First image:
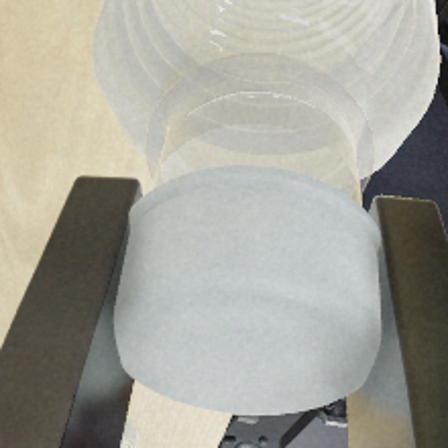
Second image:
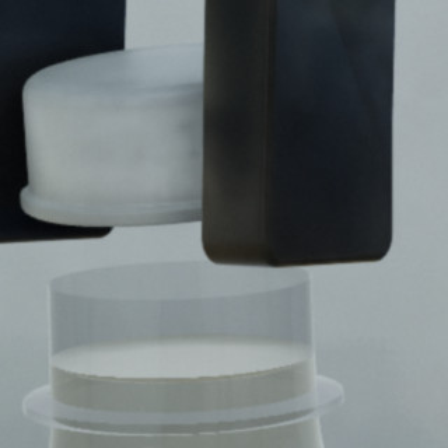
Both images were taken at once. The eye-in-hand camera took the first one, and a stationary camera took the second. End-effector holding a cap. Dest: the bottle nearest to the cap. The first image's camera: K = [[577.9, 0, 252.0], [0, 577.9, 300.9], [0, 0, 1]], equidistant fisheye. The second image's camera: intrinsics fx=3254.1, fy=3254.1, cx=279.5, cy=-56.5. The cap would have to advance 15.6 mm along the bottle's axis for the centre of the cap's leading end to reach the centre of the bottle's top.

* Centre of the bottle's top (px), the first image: x=258, y=176
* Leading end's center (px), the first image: x=250, y=264
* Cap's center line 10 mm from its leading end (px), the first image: x=245, y=344
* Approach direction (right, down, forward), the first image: [0.05, -0.76, 0.64]
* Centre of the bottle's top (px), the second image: x=182, y=355
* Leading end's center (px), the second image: x=174, y=192
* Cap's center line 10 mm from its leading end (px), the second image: x=165, y=89
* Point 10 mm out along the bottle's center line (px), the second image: x=179, y=251
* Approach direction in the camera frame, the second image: [0.03, 1.00, 0.04]
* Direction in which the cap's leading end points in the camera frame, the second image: [0.09, 0.99, 0.13]
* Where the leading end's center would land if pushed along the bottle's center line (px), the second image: x=180, y=355
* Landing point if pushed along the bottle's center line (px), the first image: x=256, y=176
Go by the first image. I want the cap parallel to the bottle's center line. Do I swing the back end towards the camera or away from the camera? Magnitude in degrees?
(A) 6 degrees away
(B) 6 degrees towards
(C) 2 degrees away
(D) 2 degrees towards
B
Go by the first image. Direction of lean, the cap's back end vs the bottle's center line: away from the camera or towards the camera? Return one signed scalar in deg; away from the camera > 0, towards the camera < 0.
6
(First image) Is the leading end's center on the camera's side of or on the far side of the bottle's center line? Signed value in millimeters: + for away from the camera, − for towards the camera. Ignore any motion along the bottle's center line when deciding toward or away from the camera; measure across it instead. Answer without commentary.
0.0
